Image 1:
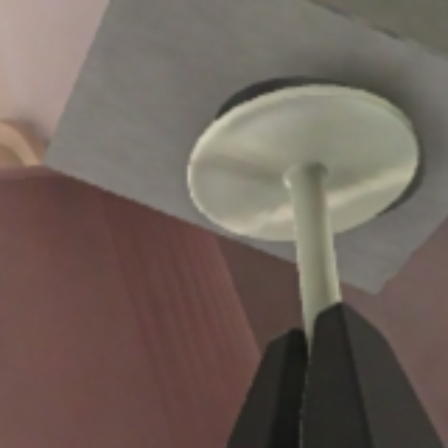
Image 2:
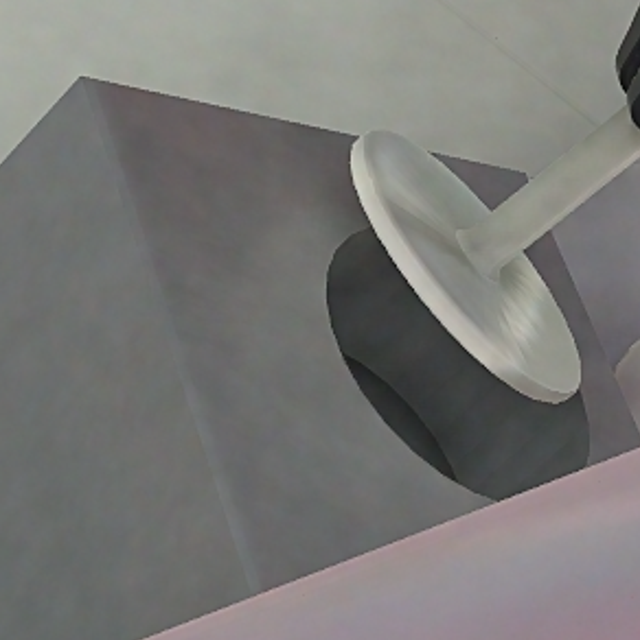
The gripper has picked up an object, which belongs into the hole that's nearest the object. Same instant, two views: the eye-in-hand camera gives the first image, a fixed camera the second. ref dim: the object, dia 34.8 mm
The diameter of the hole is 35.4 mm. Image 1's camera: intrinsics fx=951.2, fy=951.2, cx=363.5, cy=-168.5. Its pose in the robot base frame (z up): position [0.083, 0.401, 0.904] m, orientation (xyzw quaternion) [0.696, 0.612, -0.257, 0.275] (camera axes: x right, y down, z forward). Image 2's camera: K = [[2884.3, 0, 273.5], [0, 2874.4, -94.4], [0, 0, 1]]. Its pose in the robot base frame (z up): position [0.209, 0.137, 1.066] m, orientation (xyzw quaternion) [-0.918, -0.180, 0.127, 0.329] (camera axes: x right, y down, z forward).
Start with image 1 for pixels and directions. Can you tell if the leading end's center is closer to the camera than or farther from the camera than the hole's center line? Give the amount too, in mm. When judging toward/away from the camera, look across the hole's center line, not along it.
7 mm closer

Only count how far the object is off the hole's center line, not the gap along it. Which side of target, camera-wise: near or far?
Near.
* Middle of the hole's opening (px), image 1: x=318, y=152
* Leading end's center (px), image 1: x=304, y=161
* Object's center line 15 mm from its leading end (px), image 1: x=315, y=251
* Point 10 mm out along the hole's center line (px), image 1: x=307, y=206
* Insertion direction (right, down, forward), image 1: [0.13, -0.55, 0.83]
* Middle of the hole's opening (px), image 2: x=460, y=361
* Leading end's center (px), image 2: x=458, y=270
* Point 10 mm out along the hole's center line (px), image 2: x=519, y=308
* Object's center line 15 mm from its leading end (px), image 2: x=566, y=183
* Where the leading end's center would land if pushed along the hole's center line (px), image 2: x=416, y=309
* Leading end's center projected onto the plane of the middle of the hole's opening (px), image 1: x=312, y=123
